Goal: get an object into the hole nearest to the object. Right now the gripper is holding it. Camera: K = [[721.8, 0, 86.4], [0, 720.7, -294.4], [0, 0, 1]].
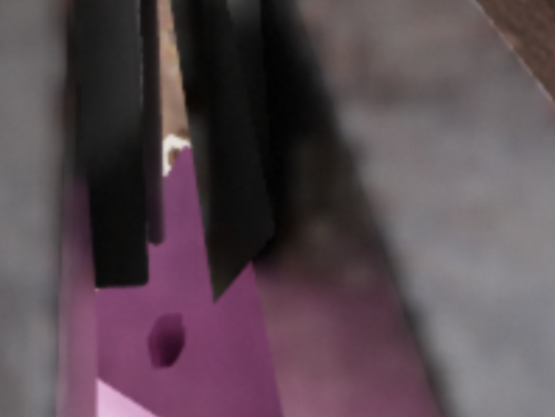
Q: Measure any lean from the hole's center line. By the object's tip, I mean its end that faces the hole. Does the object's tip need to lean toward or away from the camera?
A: It needs to lean toward the camera.
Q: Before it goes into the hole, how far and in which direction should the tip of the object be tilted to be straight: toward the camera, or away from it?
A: 2° toward the camera
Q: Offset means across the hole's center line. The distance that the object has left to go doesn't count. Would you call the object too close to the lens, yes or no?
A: No
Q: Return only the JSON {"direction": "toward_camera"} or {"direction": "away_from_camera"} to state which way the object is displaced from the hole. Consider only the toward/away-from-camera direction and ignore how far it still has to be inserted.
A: {"direction": "away_from_camera"}
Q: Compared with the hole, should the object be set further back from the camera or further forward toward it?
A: Further forward
